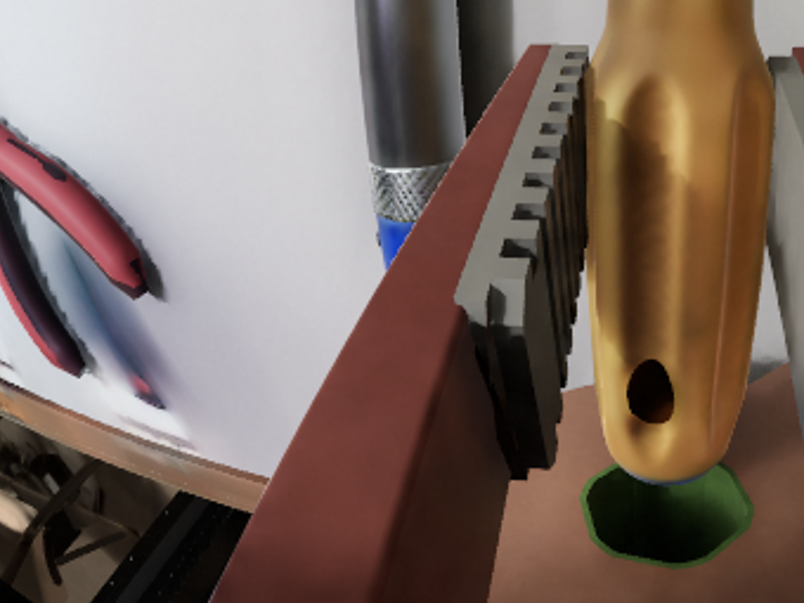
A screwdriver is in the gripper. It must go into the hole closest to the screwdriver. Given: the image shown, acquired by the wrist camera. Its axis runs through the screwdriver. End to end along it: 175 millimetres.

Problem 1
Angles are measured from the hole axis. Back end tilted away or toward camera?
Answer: toward

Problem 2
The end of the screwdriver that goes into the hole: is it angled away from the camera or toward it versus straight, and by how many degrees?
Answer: Away from the camera, 3°

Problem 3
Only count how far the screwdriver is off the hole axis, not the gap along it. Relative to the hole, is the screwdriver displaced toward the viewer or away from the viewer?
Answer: Away from the viewer

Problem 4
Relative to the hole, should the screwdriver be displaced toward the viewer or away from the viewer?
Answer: Toward the viewer
